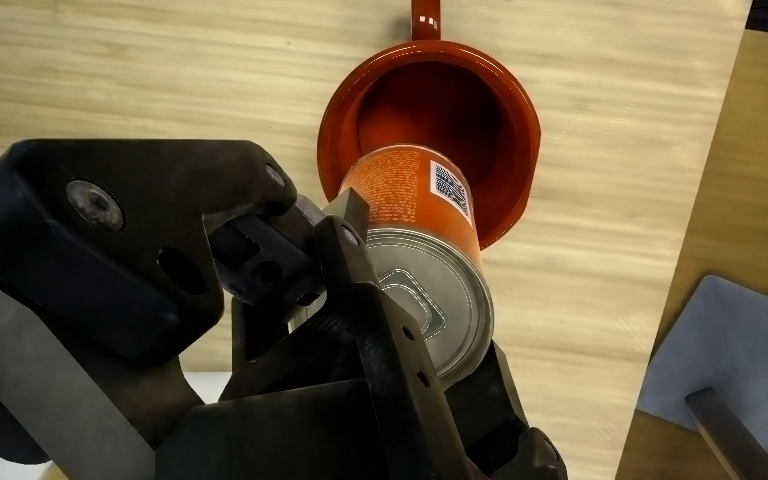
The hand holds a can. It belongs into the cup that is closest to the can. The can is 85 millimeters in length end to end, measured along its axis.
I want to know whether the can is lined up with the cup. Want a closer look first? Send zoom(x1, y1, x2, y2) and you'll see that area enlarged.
zoom(180, 20, 630, 470)
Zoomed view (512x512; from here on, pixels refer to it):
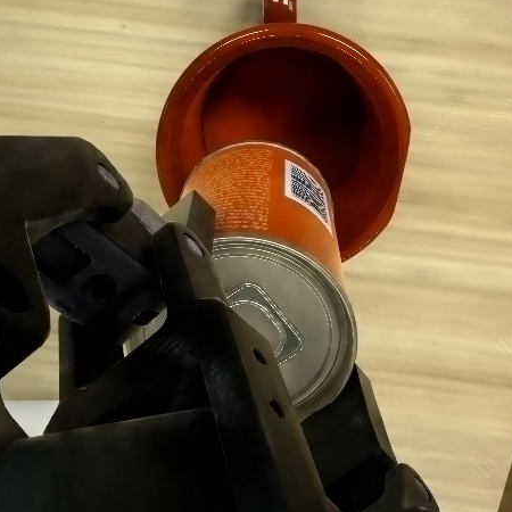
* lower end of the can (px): [255, 215]
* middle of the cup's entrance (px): [282, 159]
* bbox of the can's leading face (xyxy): [179, 139, 333, 284]
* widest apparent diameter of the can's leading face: 155 px
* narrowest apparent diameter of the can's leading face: 144 px
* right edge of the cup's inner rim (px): [400, 160]
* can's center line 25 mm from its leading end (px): [252, 243]
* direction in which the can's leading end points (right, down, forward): [0.07, -0.39, 0.92]
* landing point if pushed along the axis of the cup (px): [257, 204]
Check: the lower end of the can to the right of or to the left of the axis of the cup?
left
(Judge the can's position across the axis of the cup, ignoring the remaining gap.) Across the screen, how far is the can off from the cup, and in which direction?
9 mm to the left
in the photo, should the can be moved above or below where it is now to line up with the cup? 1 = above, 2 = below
1
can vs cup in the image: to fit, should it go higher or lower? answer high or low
high
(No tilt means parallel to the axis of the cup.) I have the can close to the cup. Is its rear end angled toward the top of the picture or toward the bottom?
Bottom
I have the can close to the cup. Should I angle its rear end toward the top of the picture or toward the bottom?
Top
